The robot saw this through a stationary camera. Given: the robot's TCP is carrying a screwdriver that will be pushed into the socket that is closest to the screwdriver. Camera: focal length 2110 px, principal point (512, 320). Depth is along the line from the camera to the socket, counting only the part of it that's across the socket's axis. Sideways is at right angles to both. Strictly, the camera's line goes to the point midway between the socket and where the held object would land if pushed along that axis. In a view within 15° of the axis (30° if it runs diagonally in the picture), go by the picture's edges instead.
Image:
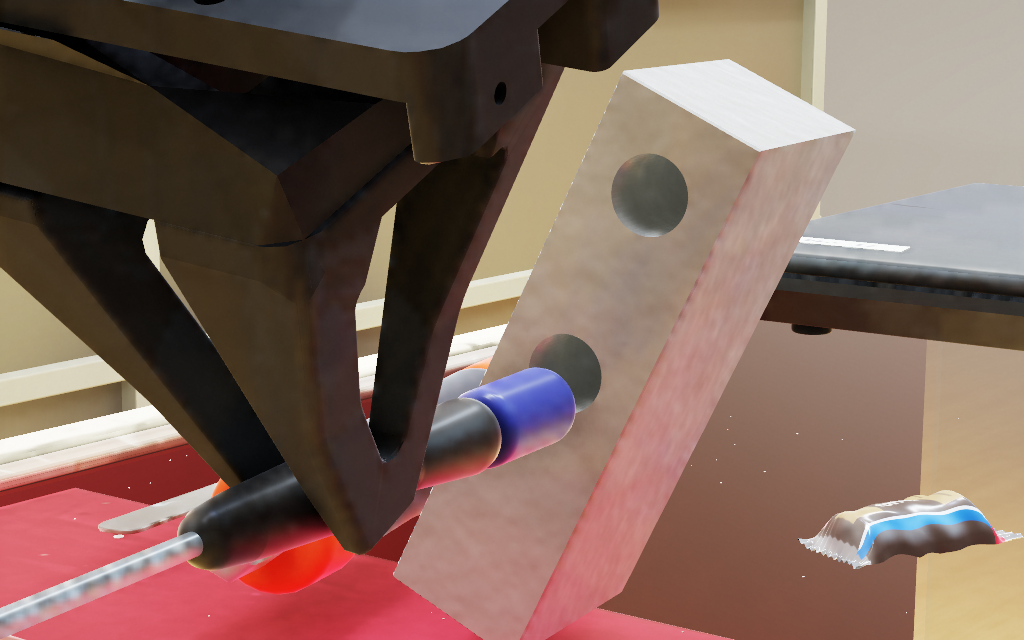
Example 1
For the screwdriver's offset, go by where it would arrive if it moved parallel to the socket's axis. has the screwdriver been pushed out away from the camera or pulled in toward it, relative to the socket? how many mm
pulled in toward the camera, 1 mm

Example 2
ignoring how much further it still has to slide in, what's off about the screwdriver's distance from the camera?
it's too close

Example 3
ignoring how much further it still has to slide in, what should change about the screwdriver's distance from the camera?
make it farther

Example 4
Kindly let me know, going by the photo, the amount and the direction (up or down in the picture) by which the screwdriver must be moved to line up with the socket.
Up, 4 mm

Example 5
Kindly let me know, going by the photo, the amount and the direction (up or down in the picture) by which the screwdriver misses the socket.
Down, 4 mm

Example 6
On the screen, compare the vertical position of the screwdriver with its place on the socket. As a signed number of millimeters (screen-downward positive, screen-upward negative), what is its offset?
+4 mm
